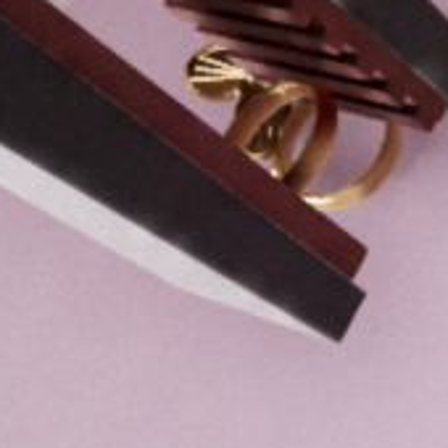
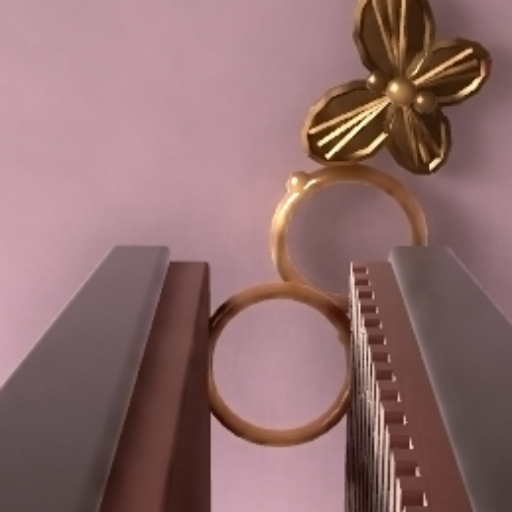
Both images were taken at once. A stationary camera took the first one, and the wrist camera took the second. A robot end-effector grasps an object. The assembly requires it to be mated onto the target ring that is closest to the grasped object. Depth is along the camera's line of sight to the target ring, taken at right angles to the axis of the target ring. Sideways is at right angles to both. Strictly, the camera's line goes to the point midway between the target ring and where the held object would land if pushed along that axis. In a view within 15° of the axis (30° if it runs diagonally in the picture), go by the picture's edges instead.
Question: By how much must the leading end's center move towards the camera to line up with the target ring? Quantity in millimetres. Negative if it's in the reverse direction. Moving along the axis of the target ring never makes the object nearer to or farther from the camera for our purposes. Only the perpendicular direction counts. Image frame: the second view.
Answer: 5.3
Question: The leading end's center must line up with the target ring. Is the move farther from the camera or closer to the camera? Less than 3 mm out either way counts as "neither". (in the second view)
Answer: Closer
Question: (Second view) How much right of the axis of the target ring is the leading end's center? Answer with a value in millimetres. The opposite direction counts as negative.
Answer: -3.9
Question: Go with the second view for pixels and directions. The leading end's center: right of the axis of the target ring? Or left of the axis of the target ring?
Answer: Left
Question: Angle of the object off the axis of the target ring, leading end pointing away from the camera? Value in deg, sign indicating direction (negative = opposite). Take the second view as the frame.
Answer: 16
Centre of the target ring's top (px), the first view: [328, 141]
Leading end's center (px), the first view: [285, 148]
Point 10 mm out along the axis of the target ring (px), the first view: [271, 94]
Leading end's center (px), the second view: [283, 360]
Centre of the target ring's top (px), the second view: [344, 242]
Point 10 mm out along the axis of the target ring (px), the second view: [341, 295]
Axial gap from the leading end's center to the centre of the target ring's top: 11.0 mm
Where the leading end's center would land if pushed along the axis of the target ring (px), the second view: [290, 299]
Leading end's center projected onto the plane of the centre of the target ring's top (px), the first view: [349, 198]
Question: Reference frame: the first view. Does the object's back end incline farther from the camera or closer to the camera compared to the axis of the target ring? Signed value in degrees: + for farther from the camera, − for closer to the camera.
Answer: 16
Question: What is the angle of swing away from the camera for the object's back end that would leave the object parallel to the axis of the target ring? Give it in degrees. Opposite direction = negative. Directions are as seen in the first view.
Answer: -16
